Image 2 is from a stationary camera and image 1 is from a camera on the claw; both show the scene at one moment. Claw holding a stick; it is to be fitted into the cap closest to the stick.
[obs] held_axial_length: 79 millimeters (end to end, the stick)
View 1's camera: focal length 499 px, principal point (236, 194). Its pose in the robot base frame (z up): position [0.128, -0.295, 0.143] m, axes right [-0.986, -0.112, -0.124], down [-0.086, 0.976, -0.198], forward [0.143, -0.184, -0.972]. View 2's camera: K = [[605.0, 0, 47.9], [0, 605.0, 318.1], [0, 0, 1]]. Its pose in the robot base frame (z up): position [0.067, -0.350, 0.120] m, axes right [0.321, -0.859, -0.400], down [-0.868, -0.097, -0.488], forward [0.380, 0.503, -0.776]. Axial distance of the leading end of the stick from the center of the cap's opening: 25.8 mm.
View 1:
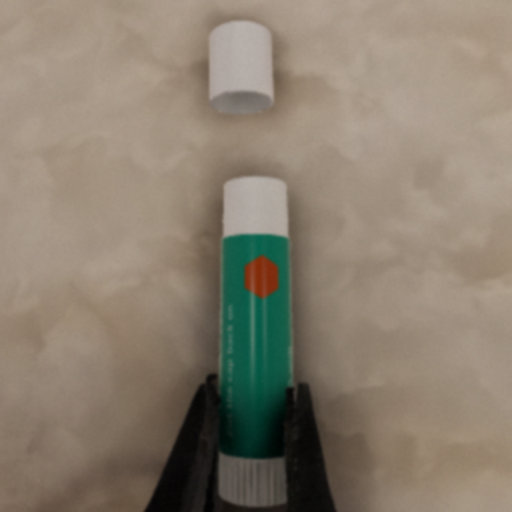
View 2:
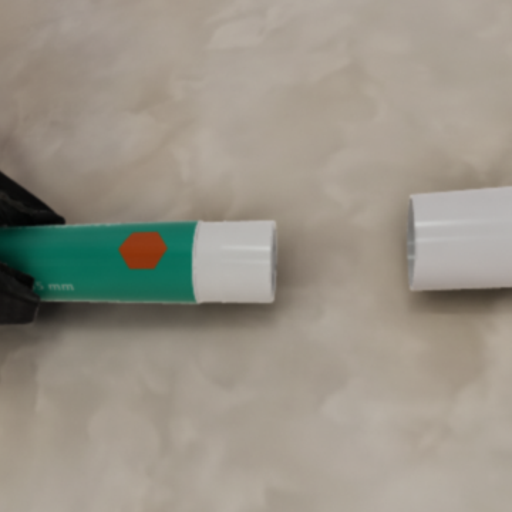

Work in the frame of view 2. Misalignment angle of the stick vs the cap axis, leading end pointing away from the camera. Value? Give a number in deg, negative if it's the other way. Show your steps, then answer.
If it were straight, the stick would be seen about 96° from end-on
It's seen about 93° from end-on
Its tail end leans 96 - 93 = 3° towards the camera, so its leading end points away from the camera
So: 3
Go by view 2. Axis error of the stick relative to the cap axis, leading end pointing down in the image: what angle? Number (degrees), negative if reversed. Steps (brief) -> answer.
Leading end at (274, 261)
50 mm back along its center line: (62, 263)
If it were straight, that would be at (66, 272)
The difference has a component of 9.4 px up in the image
At about 3.96 px/mm, that's 9.4 / 3.96 = 2.4 mm
Its tail end leans asin(2.4 / 50) = 3° that way, so its leading end points down in the image
So: 3
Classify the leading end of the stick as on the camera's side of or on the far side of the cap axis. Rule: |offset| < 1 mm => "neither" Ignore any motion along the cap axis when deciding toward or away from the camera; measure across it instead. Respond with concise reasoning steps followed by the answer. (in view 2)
View 2: leading end at (274, 261), cap at (410, 243)
View 1: leading end at (255, 185), cap at (241, 103)
Let g be the gap along the axis, d the offset away from view 2's camera, and s the offset downward in view 2
s ≈ 2.3 mm
In view 2 it looks 25.5 mm out along the axis: 1.0 g + 0.07 d = 25.5
In view 1 it looks 3.7 mm across the axis (right is positive): -0.48 d + 0.88 s = 3.7
Solving: g = 25.7 mm, d = -3.5 mm
So: camera's side
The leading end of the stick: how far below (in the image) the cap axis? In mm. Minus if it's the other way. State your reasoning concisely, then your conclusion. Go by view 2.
Leading end at (274, 261), cap at (410, 243)
Gap along the axis ≈ 25.8 mm
Pushed straight in, it lands at (412, 254)
Its miss has a component of 11.7 px down in the image
Scale that way ≈ 5.0 px/mm
Offset = 11.7 / 5.0 = 2.3 mm
So: 2.3
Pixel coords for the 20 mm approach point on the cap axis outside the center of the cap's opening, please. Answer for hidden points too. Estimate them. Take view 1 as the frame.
(242, 167)
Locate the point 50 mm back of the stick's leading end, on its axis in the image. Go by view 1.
(256, 369)
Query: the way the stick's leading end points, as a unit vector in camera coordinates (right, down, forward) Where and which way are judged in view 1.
[0.01, -0.96, 0.27]
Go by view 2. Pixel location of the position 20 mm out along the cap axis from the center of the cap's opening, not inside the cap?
(304, 249)
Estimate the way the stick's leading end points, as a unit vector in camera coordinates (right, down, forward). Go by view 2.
[0.92, 0.03, -0.40]
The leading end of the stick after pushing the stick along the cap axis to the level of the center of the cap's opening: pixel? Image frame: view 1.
(253, 100)
